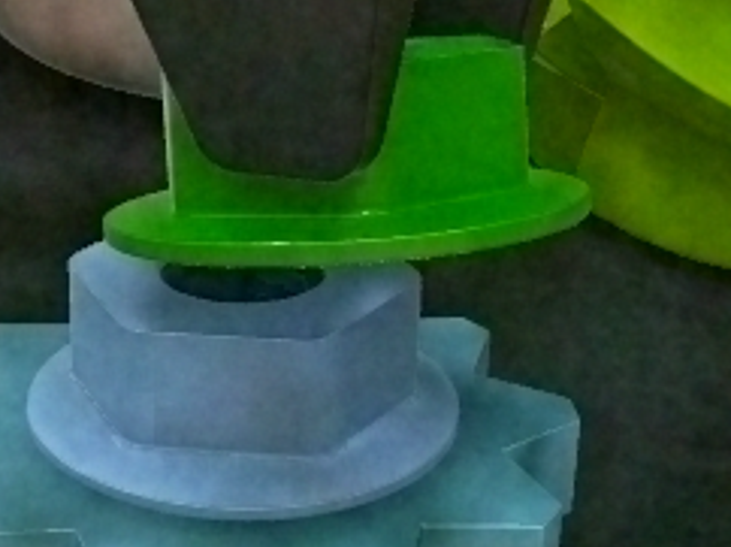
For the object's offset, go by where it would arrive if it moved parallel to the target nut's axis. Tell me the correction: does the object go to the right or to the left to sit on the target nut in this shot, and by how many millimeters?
To the left, 7.3 millimeters
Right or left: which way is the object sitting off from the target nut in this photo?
right
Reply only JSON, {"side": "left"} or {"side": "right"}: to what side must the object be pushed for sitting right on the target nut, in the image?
{"side": "left"}
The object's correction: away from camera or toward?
Away from the camera.
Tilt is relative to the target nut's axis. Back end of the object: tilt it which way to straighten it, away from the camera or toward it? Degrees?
Toward the camera, 13°
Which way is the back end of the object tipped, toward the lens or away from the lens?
Away from the lens
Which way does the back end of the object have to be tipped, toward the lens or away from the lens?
Toward the lens
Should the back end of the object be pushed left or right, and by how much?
Right, 5°
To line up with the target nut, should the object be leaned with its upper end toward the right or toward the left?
Its upper end should be leaned toward the right.
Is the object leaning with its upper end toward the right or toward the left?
Its upper end is leaning toward the left.
